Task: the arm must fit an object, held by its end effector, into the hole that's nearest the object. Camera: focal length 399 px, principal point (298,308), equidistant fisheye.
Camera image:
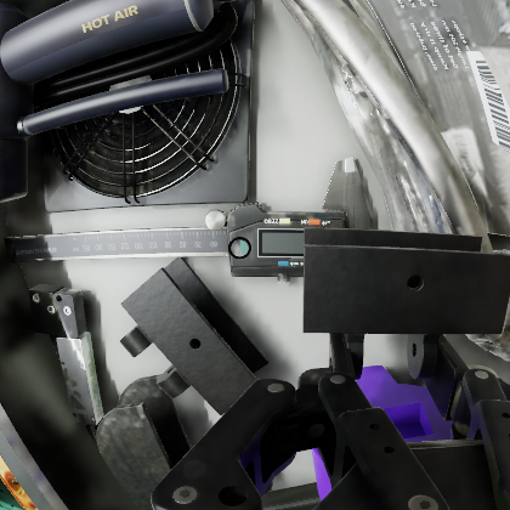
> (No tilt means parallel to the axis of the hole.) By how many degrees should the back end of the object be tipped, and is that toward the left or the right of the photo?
9.3°, toward the left.

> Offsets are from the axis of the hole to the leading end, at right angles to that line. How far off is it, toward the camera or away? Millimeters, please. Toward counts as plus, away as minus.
+4 mm

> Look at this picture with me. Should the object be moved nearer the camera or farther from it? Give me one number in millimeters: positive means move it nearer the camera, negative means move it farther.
-4 mm

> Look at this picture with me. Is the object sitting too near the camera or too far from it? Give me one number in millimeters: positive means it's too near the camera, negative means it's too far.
+4 mm
